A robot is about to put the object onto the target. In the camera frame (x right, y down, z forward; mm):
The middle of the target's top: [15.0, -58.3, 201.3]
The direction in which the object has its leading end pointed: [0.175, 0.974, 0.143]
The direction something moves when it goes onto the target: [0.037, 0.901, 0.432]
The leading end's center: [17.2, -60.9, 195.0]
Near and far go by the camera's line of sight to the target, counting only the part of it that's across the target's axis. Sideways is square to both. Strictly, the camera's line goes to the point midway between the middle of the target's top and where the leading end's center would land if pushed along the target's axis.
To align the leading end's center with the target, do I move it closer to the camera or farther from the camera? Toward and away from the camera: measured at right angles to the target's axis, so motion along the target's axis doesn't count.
farther
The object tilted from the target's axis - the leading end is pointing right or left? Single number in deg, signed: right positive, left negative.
+9
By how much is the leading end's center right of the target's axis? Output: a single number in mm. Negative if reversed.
+2.8
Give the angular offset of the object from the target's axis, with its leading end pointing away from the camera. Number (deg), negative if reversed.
-17
